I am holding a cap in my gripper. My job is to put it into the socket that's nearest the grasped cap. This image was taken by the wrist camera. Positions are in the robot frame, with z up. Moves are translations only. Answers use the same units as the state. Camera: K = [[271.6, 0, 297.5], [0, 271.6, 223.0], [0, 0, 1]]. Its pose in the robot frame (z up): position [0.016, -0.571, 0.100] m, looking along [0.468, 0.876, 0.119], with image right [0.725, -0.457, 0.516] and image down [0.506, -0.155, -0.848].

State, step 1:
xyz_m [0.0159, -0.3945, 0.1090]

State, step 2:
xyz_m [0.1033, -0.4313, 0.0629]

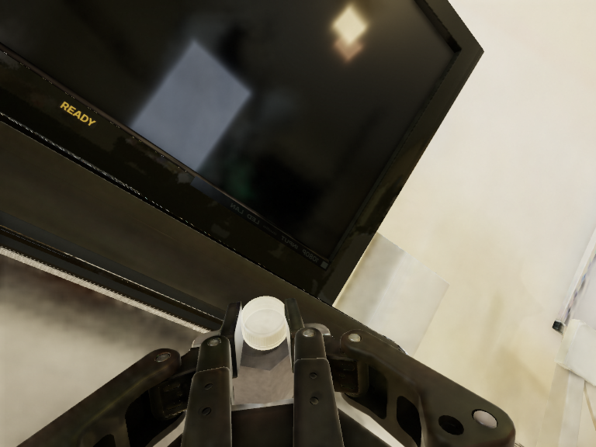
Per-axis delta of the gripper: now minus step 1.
[0.0874, -0.0368, -0.0461]
